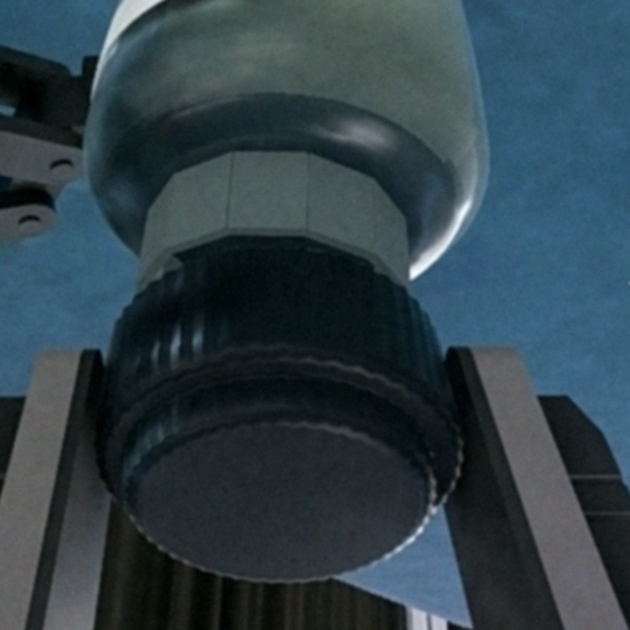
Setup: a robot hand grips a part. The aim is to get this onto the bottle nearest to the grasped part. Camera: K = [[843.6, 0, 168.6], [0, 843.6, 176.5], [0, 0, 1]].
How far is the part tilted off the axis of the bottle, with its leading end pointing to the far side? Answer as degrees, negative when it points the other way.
+12

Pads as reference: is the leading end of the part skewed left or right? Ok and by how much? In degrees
0°

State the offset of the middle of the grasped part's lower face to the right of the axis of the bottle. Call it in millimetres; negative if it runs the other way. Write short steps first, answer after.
Leading end at [270, 364], bottle at [272, 308]
Gap along the axis ≈ 7.2 mm
Pushed straight on, it lands at [272, 315]
Its miss has a component of 1.0 px right
Scale that way ≈ 7.66 px/mm
Offset = 1.0 / 7.66 = 0.1 mm
So: +0.1

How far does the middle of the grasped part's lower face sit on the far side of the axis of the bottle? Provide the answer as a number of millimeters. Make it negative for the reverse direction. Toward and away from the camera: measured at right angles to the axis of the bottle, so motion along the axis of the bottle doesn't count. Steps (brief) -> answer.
Leading end at [270, 364], bottle at [272, 308]
Gap along the axis ≈ 7.2 mm
Pushed straight on, it lands at [272, 315]
Its miss has a component of 6.4 px to the far side
Scale that way ≈ 3.99 px/mm
Offset = 6.4 / 3.99 = 1.6 mm
So: +1.6

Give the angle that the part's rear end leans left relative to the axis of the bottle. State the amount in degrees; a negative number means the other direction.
-5

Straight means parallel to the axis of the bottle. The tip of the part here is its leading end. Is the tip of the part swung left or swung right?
It's swung left.
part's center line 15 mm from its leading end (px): [276, 468]
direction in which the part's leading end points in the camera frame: [0.05, -0.61, 0.79]
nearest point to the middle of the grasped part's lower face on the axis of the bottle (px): [269, 357]
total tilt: 13°
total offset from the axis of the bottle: 1.6 mm
